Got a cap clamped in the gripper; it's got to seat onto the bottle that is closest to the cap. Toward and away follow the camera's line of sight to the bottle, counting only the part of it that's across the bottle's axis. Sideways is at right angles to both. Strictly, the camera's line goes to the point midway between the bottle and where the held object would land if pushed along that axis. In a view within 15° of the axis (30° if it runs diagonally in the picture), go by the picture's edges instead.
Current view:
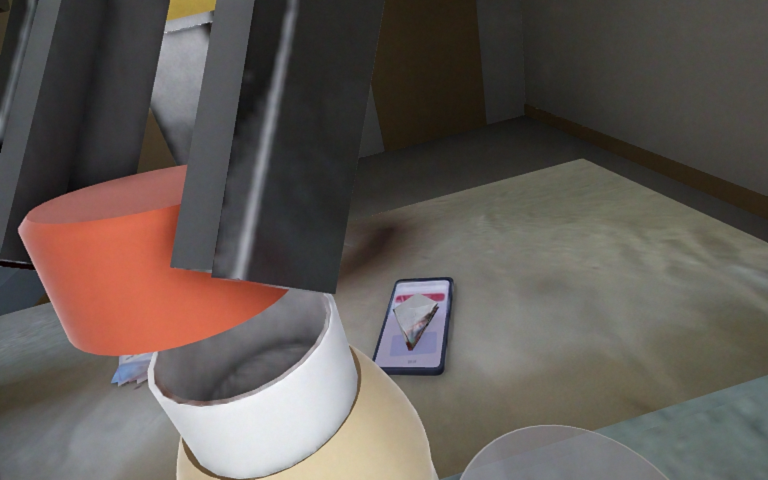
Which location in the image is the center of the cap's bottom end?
(192, 288)
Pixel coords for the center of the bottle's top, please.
(244, 331)
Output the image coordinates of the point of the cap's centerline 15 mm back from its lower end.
(168, 212)
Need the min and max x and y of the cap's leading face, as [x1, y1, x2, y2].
[68, 245, 299, 355]
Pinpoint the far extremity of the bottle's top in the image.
(223, 292)
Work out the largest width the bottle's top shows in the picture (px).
204
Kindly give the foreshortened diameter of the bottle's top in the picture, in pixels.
108
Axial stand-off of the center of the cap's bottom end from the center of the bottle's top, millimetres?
9.9 mm
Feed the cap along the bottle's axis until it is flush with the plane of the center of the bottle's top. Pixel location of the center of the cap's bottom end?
(213, 328)
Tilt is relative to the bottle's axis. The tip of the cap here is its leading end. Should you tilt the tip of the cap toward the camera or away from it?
away
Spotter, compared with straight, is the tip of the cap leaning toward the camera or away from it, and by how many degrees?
Toward the camera, 4°
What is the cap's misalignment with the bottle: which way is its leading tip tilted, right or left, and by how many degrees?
Left, 8 degrees
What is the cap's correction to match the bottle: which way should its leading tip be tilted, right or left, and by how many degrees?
Right, 8 degrees
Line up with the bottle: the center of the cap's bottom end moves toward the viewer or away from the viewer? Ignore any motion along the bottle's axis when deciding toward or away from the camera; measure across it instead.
toward
